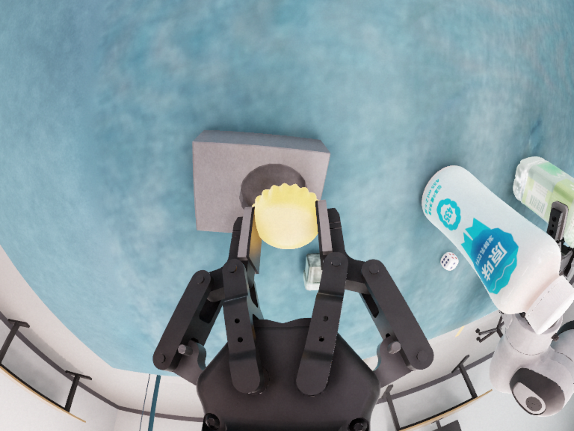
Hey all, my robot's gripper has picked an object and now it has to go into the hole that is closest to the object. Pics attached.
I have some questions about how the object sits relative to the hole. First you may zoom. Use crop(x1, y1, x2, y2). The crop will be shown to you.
crop(200, 120, 360, 280)
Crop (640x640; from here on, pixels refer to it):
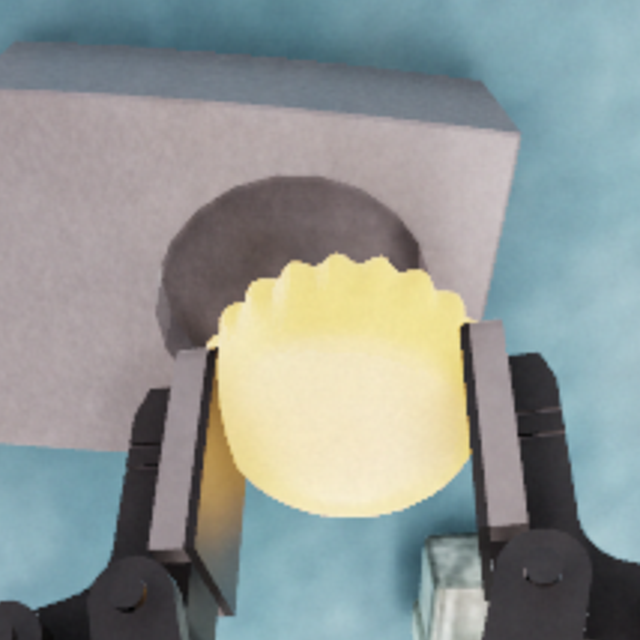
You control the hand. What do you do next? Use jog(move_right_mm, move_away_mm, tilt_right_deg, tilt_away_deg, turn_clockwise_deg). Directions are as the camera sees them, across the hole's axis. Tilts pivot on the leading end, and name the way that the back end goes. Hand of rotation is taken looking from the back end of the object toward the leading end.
jog(-8.4, -3.9, 7, -7, 0)
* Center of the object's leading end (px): (350, 363)
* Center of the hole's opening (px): (293, 305)
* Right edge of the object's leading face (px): (485, 358)
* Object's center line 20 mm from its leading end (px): (346, 446)
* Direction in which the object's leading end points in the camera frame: [0.03, -0.63, 0.77]
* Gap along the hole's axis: 15 mm
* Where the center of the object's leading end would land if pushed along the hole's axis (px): (343, 318)
